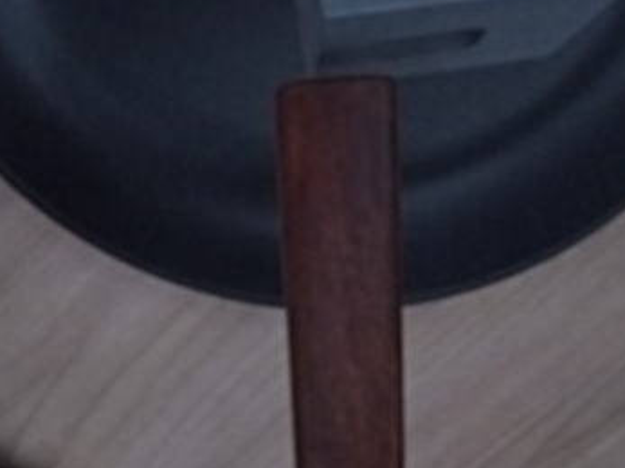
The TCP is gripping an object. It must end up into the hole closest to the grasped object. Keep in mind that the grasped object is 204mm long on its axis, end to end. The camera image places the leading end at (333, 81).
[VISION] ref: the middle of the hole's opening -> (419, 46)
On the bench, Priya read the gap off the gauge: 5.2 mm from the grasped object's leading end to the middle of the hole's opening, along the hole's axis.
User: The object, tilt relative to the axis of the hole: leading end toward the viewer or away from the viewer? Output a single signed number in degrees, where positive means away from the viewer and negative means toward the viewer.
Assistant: 2

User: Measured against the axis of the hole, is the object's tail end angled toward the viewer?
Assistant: Yes

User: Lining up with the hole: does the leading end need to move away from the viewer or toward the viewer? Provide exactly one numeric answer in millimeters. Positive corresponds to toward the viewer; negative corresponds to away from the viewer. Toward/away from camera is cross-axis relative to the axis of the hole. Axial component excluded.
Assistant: -9.6

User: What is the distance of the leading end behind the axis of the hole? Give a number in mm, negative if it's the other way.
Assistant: -9.6

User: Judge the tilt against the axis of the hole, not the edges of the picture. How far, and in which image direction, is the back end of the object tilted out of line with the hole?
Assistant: 6° to the left
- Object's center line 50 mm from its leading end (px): (347, 438)
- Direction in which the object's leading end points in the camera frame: [-0.03, -0.97, 0.23]
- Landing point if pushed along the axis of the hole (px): (328, 46)
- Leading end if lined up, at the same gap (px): (425, 79)
